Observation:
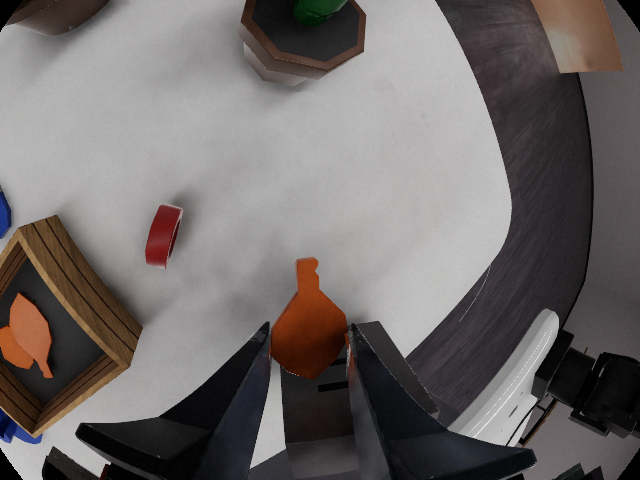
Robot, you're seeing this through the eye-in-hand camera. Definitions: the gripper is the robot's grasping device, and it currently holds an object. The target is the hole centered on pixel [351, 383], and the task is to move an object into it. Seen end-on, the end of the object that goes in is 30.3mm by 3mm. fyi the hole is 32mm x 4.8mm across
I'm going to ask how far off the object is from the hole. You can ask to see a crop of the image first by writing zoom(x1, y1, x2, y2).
zoom(150, 220, 400, 470)
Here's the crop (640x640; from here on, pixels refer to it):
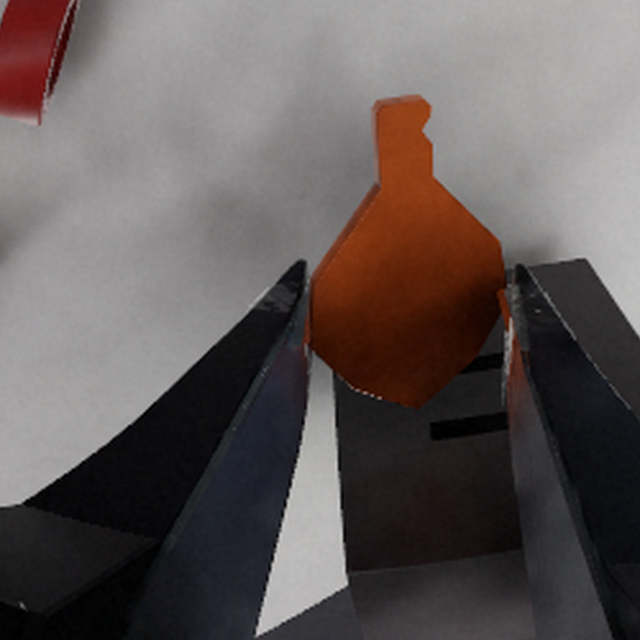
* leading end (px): (416, 404)
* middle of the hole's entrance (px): (514, 419)
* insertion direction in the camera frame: [0.03, 0.96, 0.26]
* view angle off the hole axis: 44°
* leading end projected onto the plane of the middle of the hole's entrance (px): (418, 429)

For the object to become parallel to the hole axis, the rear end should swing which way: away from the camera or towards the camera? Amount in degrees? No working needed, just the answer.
1° away

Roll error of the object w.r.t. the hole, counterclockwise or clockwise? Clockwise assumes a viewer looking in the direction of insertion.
counterclockwise

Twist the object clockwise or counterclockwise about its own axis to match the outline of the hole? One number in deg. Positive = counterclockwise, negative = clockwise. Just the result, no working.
-12

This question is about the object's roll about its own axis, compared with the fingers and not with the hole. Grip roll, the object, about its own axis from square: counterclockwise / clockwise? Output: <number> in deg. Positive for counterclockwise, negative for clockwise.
23

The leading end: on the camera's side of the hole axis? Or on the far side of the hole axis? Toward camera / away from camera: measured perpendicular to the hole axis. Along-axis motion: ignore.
camera's side

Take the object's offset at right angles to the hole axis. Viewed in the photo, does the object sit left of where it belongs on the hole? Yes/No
Yes

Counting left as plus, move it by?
-17.6 mm
